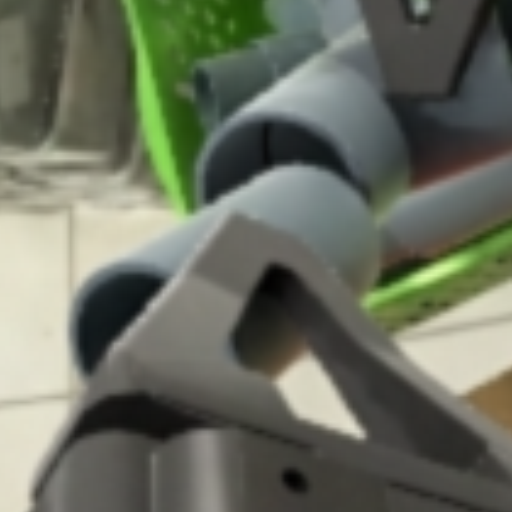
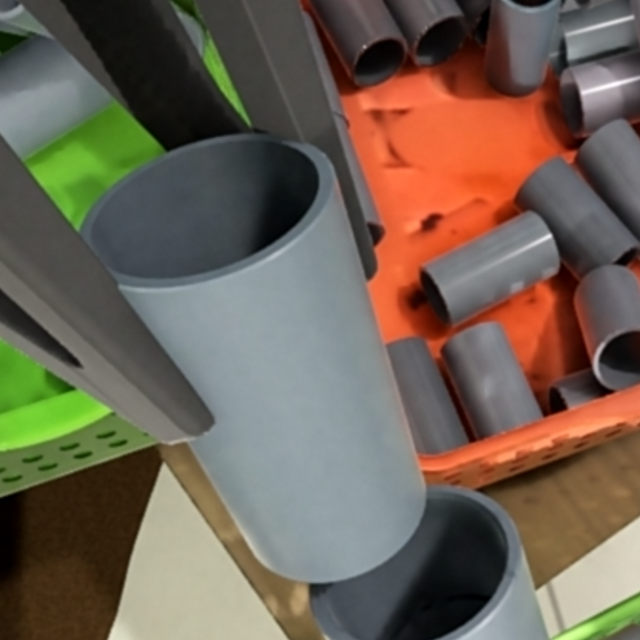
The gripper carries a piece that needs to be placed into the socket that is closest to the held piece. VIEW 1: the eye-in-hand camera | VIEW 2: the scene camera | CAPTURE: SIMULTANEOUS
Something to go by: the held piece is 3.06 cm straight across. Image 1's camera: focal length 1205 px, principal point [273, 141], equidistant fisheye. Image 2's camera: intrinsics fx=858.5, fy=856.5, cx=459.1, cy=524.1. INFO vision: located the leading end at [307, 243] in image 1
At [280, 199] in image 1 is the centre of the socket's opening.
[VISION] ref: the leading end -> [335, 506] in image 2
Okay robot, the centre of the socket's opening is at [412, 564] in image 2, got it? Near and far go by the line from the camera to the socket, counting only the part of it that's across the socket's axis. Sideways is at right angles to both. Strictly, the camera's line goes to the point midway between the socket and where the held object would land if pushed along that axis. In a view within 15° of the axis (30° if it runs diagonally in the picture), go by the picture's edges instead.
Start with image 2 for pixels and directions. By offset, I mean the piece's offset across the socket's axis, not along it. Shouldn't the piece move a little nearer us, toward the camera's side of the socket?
Yes
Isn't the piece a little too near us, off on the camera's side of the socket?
No
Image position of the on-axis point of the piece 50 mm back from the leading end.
[225, 251]
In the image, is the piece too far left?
Yes
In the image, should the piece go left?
No
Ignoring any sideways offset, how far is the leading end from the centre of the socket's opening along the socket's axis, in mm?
12.8 mm
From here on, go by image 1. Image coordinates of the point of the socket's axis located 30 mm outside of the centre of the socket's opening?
[221, 256]
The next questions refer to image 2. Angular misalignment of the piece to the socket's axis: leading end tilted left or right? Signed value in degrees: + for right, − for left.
-3
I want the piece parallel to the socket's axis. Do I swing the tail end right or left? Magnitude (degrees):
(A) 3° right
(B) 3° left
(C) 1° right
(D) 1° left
B
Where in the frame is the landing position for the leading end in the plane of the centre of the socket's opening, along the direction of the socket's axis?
[360, 553]
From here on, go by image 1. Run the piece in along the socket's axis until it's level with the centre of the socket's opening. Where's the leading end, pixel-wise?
[328, 219]
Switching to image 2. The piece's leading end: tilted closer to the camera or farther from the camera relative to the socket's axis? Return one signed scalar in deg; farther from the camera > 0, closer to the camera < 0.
6
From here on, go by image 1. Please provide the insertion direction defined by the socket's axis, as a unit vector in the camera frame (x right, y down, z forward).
[0.35, -0.30, 0.89]
